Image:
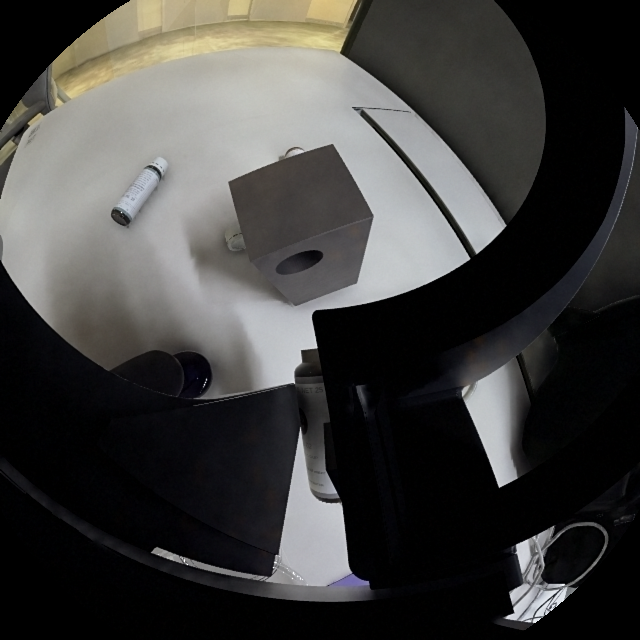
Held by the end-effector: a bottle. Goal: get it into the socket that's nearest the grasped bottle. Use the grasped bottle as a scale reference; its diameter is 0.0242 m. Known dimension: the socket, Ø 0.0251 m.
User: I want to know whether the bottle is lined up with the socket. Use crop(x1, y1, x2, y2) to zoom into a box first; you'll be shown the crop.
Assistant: crop(160, 170, 530, 540)
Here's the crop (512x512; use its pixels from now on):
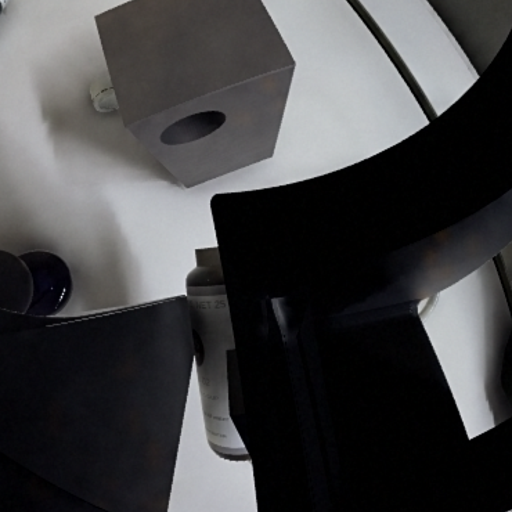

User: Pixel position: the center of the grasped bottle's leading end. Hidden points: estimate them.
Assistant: [220, 246]

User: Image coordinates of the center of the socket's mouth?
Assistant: [193, 128]

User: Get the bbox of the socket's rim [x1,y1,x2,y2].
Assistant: [159, 110, 226, 144]

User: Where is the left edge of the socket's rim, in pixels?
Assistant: [160, 141]

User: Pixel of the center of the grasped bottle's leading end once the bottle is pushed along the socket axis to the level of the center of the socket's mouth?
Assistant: [176, 125]

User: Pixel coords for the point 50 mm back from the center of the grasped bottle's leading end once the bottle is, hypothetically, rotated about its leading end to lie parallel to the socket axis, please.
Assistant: [273, 389]

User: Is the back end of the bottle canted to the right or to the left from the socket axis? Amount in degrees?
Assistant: left, 14 degrees

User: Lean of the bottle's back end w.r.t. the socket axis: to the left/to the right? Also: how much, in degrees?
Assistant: left, 14 degrees

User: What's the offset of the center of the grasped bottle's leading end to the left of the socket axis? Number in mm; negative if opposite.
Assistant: 5

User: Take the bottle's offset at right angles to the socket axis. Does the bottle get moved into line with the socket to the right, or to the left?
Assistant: right

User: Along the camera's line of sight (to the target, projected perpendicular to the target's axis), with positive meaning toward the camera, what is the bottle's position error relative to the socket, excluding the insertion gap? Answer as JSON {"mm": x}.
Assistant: {"mm": 9}

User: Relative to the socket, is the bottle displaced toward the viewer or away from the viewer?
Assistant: Toward the viewer
